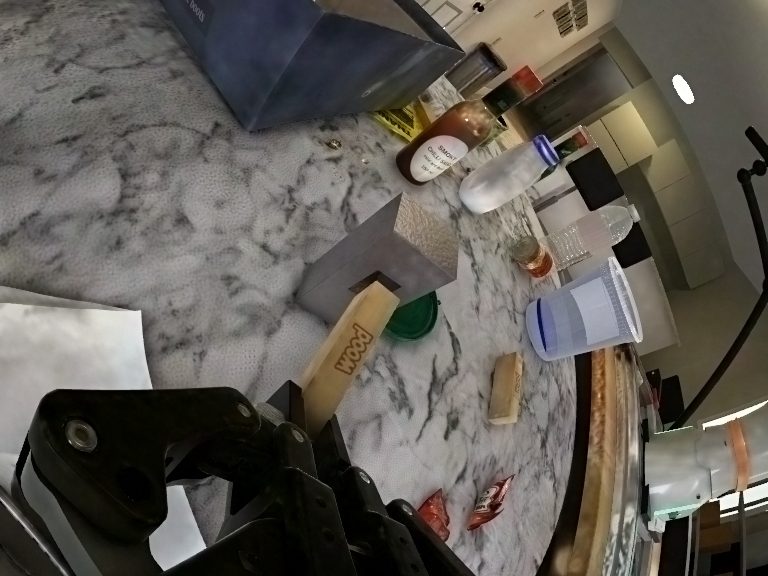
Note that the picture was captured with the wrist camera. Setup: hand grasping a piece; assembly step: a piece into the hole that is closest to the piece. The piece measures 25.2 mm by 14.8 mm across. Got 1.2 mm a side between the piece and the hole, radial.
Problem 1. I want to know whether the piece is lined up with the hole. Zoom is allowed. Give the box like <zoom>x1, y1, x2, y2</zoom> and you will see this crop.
<zoom>220, 180, 540, 500</zoom>
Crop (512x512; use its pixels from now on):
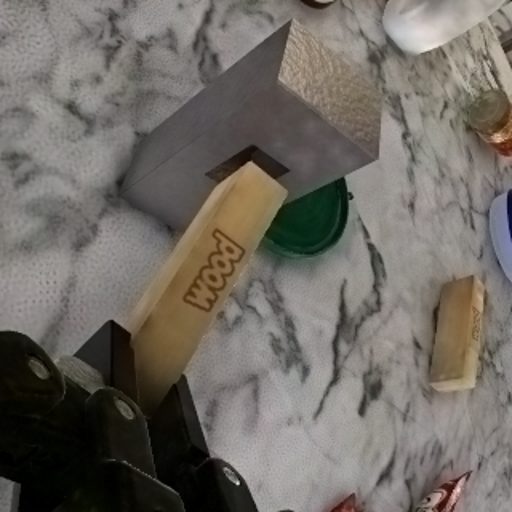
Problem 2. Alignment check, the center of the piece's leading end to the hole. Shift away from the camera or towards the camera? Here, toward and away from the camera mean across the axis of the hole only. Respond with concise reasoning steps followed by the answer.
Leading end at (250, 188), hole at (246, 172)
Gap along the axis ≈ 16.0 mm
Pushed straight in, it lands at (260, 148)
Its miss has a component of 27.0 px towards the camera
Scale that way ≈ 1.81 px/mm
Offset = 27.0 / 1.81 = 14.9 mm
So: away
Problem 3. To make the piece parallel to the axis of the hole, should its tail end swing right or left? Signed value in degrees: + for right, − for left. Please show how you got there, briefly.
Leading end at (250, 188)
50 mm back along its center line: (164, 325)
If it were straight, that would be at (213, 342)
The difference has a component of 52.1 px left
At about 3.8 px/mm, that's 52.1 / 3.8 = 13.7 mm
Its tail end leans asin(13.7 / 50) = 16° that way, so its leading end points right
So: +16
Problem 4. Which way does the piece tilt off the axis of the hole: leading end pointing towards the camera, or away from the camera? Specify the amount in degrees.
3 degrees towards
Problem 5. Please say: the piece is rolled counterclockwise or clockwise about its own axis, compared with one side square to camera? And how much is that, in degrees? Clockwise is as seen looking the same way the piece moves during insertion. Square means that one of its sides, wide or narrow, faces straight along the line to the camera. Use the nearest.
13 degrees clockwise
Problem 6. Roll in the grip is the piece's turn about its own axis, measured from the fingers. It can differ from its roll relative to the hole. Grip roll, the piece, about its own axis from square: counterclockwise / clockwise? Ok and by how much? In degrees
10 degrees counterclockwise
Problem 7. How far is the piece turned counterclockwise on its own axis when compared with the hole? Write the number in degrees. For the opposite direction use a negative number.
+9
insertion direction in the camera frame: [0.18, -0.79, 0.59]
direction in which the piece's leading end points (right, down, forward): [0.45, -0.72, 0.53]
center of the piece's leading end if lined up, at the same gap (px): (236, 211)
